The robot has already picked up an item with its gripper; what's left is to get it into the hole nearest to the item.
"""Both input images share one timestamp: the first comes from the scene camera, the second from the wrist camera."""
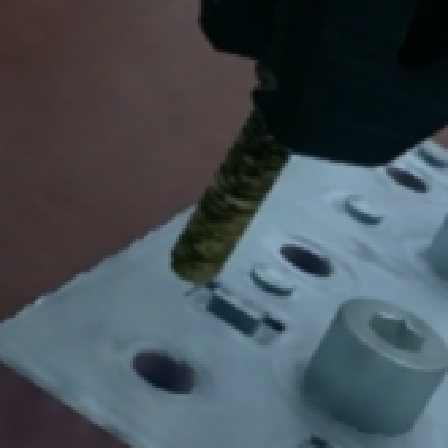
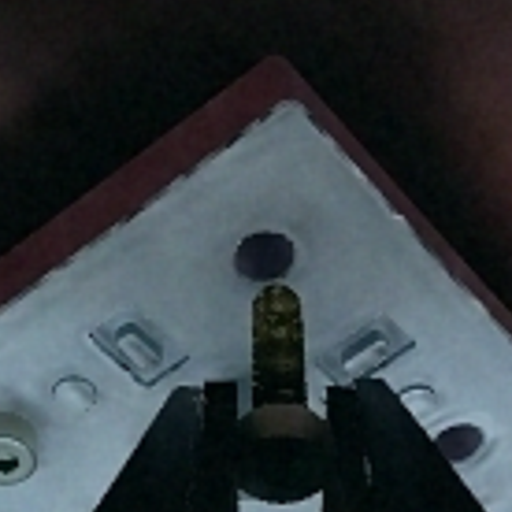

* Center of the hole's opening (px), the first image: (164,370)
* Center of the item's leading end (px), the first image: (188,273)
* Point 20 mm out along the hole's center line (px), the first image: (251,193)
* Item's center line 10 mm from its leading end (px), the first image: (239,186)
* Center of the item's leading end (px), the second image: (276,298)
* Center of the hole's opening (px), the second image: (264,258)
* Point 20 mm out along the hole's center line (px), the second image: (290,373)
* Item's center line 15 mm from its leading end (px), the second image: (279,396)
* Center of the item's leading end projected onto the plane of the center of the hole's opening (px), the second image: (262,238)
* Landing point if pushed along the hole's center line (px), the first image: (141,369)
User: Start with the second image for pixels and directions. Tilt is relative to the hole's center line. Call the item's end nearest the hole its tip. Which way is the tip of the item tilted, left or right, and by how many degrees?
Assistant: Right, 6 degrees
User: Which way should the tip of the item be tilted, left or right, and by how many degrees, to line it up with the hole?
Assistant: Left, 6 degrees
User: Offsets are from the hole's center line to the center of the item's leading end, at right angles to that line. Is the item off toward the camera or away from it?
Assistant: toward
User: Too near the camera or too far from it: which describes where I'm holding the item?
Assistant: Too near the camera.
